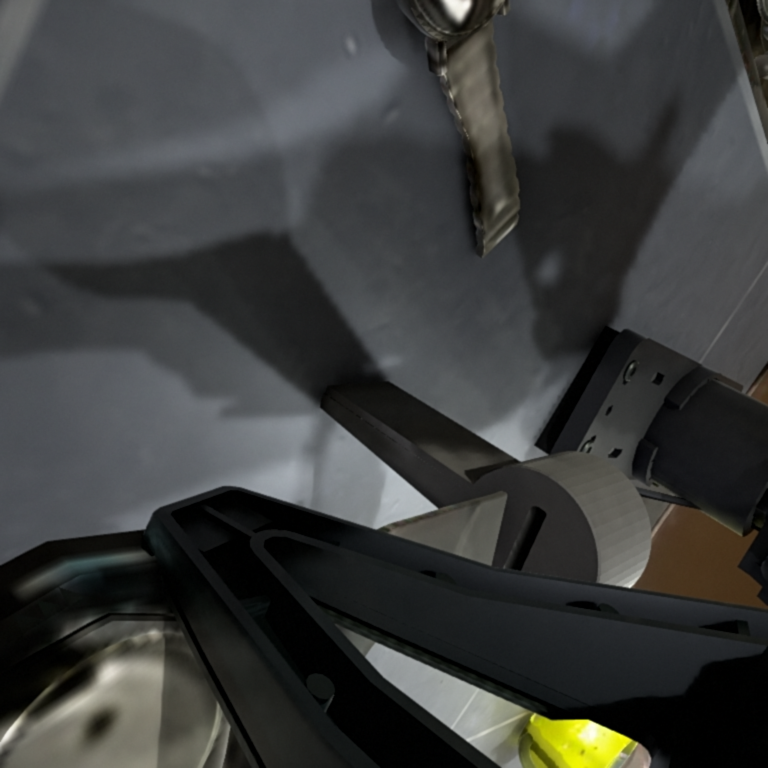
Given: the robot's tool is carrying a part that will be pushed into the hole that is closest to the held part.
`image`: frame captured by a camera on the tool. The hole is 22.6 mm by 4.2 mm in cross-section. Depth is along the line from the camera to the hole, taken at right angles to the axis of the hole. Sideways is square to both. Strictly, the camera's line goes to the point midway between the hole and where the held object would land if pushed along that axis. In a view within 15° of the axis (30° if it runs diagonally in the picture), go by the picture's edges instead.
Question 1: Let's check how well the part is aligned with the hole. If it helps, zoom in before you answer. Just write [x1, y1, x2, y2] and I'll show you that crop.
[390, 410, 590, 610]
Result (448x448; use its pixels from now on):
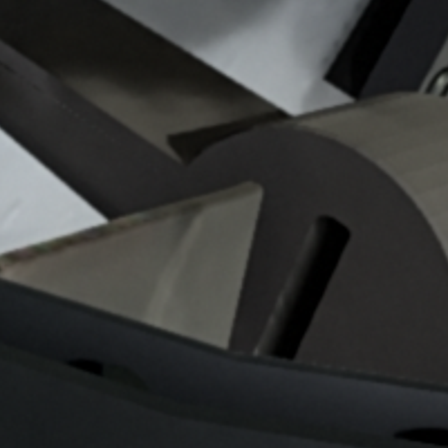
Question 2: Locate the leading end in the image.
(235, 279)
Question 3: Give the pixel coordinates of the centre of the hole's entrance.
(294, 310)
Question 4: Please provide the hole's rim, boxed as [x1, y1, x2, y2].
[239, 207, 353, 409]
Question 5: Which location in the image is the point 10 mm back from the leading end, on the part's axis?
(182, 301)
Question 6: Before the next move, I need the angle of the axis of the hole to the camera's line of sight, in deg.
36°
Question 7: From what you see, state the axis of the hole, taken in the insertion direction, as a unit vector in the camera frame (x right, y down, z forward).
[0.68, -0.05, 0.73]
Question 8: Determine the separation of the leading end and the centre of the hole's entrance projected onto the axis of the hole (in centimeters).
0.81 cm
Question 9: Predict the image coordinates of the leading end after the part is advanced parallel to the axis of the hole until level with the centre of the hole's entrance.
(280, 263)
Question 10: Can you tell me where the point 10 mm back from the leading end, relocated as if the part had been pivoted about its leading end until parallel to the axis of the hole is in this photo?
(176, 301)
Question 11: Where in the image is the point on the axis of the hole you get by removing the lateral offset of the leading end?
(250, 328)
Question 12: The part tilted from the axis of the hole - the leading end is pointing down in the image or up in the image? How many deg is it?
up, 1°
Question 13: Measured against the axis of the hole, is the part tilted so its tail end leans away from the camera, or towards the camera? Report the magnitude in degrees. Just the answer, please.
towards, 4°
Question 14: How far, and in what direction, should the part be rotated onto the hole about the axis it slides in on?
13 degrees clockwise
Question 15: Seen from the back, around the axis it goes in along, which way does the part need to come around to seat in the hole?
Clockwise
